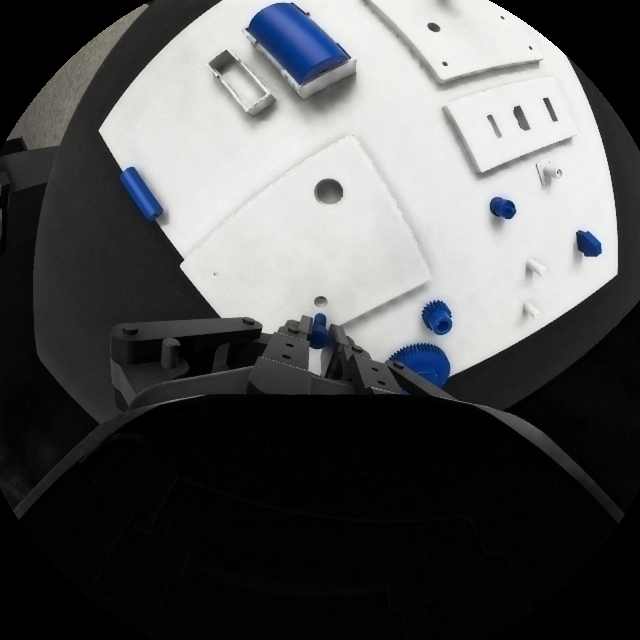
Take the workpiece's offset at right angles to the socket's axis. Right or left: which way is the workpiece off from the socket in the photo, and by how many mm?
Right, 1.7 mm

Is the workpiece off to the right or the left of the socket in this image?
The right

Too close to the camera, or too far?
Too far.

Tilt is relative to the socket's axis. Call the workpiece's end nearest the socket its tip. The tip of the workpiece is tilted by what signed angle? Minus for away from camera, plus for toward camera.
-4.3°

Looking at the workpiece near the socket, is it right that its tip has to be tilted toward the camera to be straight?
Yes
